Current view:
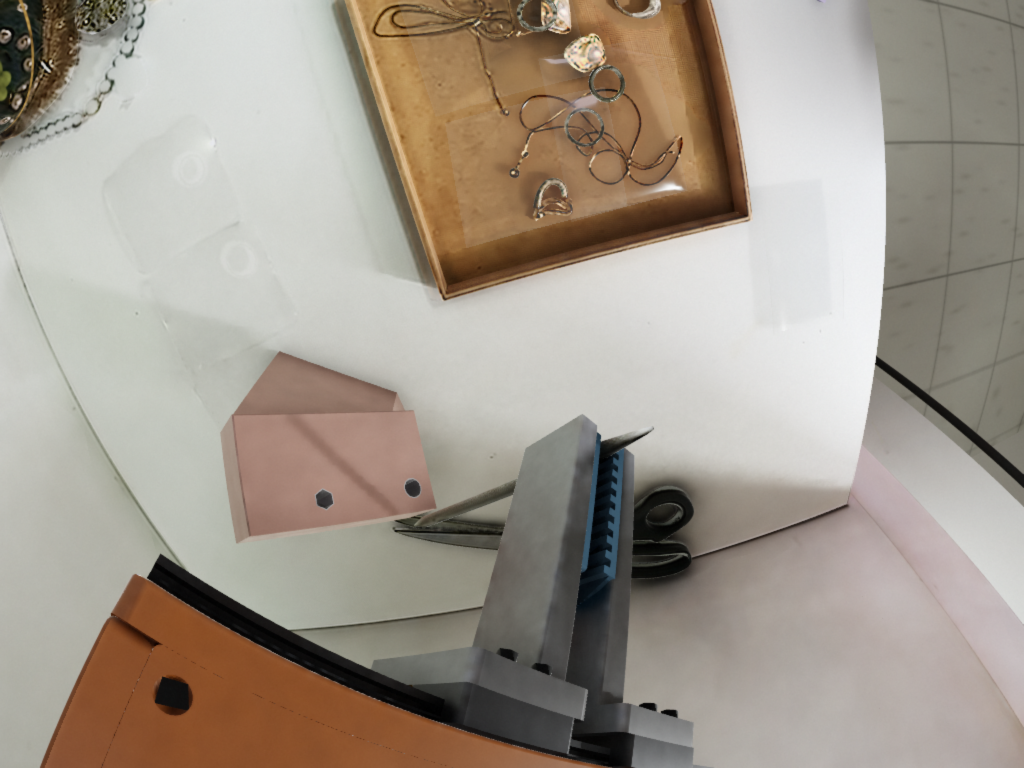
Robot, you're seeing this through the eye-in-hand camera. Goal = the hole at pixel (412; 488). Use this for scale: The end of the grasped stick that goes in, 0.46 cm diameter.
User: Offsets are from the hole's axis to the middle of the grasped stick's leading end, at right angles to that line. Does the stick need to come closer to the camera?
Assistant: No.
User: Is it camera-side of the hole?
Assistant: Yes.
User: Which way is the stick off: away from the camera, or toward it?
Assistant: toward
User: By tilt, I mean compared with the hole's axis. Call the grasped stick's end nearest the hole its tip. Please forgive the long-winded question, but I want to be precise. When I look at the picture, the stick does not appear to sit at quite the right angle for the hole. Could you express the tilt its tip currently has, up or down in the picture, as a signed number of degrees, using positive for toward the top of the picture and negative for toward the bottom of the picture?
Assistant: -2.0°
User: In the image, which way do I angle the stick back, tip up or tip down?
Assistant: Tip up
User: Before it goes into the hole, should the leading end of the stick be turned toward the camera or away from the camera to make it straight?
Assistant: toward
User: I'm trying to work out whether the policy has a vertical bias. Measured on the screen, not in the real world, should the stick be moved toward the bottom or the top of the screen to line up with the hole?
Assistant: Top
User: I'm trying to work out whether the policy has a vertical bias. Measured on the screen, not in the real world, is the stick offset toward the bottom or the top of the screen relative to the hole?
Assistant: Bottom
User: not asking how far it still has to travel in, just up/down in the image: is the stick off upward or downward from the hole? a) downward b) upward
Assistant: a
